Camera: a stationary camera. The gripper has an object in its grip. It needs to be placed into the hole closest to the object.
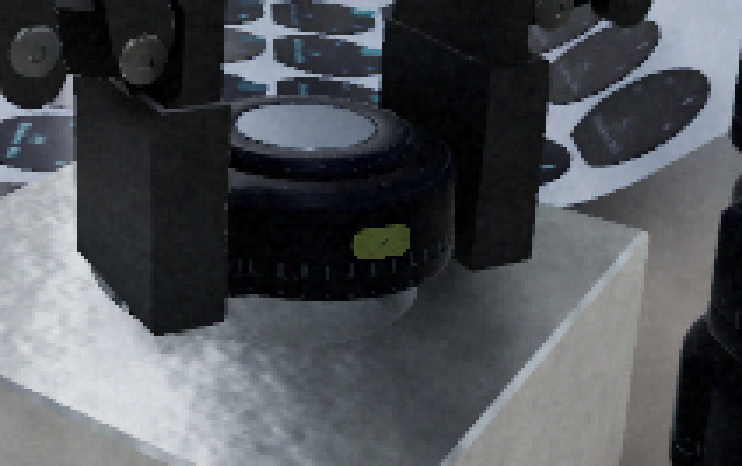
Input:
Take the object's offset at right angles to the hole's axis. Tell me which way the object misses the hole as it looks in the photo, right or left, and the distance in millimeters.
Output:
Right, 4.2 millimeters
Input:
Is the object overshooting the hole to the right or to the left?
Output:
right
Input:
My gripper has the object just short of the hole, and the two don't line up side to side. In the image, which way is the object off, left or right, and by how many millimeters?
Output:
Right, 4.2 mm
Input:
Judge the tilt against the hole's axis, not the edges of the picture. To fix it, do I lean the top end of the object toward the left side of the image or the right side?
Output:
Right side
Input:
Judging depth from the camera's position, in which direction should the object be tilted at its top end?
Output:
Toward the camera's position
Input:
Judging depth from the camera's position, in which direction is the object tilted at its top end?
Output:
Away from the camera's position
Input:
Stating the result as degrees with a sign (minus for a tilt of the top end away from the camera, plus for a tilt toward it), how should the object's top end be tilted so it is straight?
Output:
+2°
